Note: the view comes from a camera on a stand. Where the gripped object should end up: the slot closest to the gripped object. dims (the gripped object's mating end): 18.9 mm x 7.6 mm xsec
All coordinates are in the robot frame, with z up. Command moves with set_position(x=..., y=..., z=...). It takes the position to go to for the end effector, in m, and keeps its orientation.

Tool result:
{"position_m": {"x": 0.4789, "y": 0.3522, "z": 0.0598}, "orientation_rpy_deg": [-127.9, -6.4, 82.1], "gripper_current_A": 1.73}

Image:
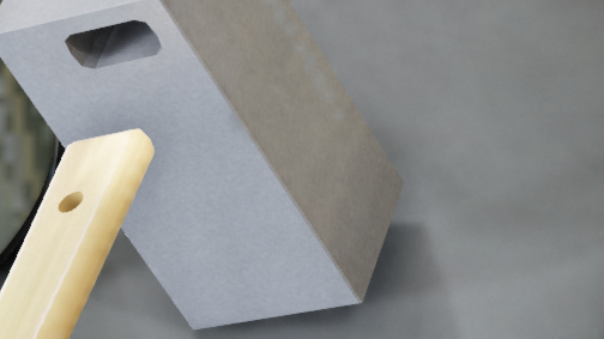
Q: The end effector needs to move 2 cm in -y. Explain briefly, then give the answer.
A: Now at {"x": 0.4789, "y": 0.3522, "z": 0.0598}
Move by {"x": 0.0000, "y": -0.0200, "z": 0.0000}
x: 0.4789 + 0.0000 = 0.4789
y: 0.3522 - 0.0200 = 0.3322
z: 0.0598 + 0.0000 = 0.0598
Final answer: set_position(x=0.4789, y=0.3322, z=0.0598)
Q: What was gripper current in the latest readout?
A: 1.73 A
